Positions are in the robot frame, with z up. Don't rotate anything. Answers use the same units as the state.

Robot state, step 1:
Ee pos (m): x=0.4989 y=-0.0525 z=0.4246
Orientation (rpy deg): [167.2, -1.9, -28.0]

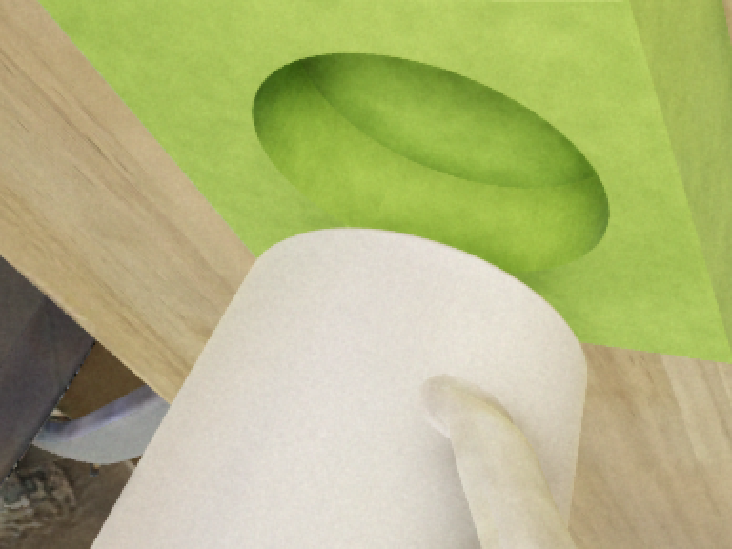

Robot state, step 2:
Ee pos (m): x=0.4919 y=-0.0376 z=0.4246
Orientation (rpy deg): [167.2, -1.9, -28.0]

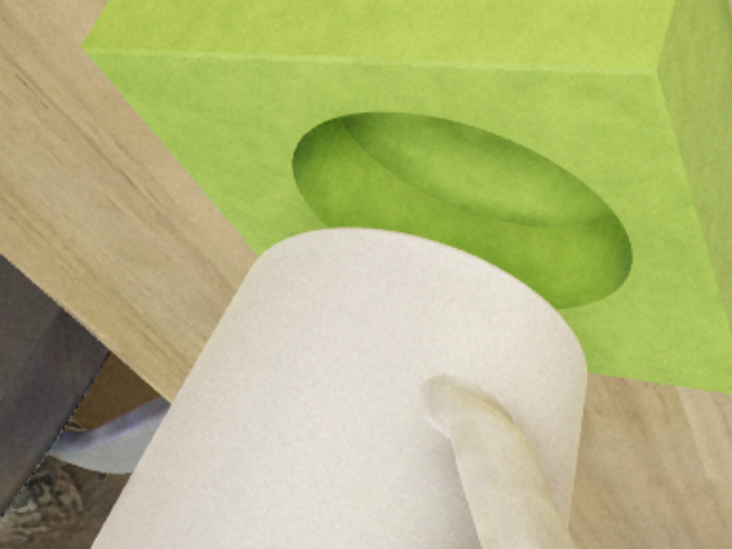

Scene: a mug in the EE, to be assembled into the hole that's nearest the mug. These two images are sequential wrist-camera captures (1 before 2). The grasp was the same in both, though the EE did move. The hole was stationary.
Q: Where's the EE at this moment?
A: x=0.4919 y=-0.0376 z=0.4246
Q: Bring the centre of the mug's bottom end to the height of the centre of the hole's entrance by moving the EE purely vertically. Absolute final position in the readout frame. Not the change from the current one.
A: x=0.4919 y=-0.0376 z=0.3979
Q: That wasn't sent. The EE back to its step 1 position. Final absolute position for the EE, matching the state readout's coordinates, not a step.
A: x=0.4989 y=-0.0525 z=0.4246
